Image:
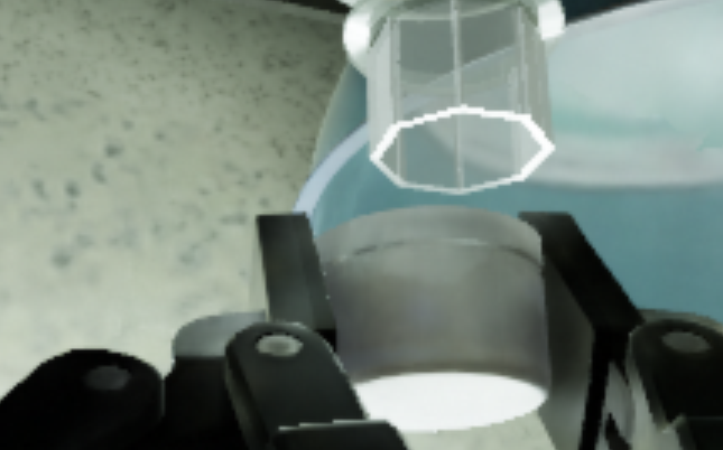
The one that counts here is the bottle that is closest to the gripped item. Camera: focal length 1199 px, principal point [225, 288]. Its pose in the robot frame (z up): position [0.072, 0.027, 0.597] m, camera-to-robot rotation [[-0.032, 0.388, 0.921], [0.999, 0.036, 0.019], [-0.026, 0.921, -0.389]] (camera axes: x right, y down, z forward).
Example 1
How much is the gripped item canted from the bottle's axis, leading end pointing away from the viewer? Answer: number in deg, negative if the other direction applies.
-4

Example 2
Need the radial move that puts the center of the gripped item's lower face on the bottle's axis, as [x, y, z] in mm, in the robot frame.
[5.9, 7.6, 0.0]

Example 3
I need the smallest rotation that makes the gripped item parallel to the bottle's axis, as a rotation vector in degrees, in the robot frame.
[2, -4, 0]

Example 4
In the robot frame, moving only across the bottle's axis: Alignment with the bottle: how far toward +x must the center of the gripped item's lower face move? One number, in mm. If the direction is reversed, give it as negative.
5.9

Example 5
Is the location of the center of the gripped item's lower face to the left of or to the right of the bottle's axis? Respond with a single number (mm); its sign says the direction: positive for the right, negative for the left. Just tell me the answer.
-6.2

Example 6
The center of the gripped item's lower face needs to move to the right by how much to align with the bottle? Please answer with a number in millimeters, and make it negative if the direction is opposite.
6.2

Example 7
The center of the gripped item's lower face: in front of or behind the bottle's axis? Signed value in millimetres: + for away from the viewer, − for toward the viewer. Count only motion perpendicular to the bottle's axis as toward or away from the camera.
-7.4

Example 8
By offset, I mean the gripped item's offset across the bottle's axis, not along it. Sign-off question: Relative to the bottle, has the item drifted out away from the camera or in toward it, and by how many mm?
In toward the camera, 7.4 mm
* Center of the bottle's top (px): [460, 154]
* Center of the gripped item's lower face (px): [421, 249]
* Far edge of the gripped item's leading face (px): [424, 286]
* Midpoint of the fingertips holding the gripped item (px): [406, 274]
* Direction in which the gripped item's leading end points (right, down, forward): [-0.01, -0.95, 0.32]
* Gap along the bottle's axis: 18.5 mm
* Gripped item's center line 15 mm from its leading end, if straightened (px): [425, 352]
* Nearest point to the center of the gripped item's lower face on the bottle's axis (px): [467, 268]
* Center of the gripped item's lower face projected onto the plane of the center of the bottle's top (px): [416, 131]
